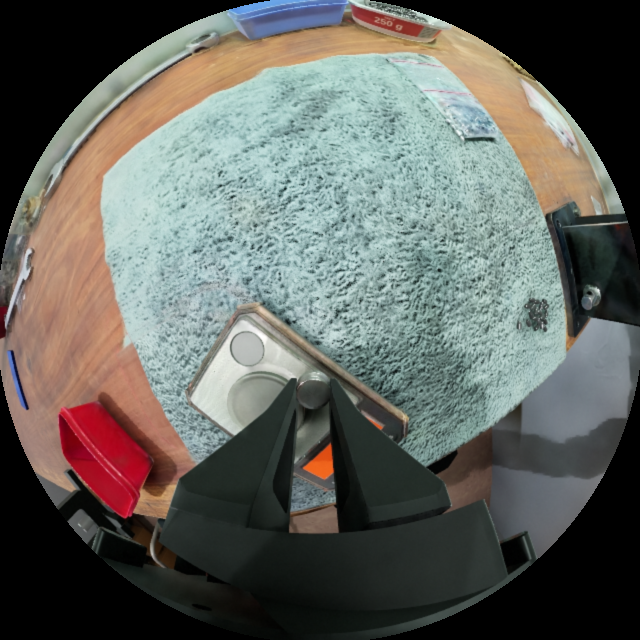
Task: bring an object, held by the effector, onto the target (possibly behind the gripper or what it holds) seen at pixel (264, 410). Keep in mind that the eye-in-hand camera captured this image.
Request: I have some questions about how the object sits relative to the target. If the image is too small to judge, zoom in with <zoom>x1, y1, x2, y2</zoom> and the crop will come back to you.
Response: <zoom>150, 240, 470, 560</zoom>
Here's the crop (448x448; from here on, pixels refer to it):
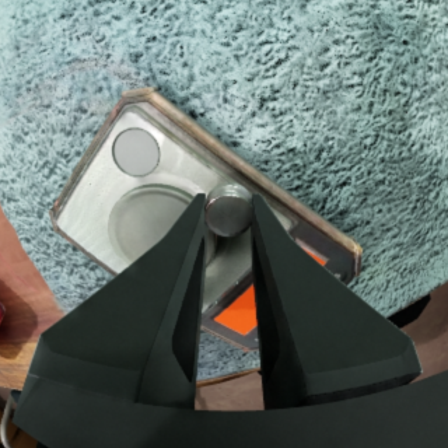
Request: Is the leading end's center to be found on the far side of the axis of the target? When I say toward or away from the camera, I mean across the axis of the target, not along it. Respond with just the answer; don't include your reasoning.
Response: no
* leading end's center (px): (229, 202)
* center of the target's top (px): (160, 238)
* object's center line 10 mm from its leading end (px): (228, 215)
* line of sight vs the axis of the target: 33 degrees
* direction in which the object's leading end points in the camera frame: [-0.01, -0.17, 0.99]
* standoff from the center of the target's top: 4 mm
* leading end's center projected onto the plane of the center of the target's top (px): (229, 198)
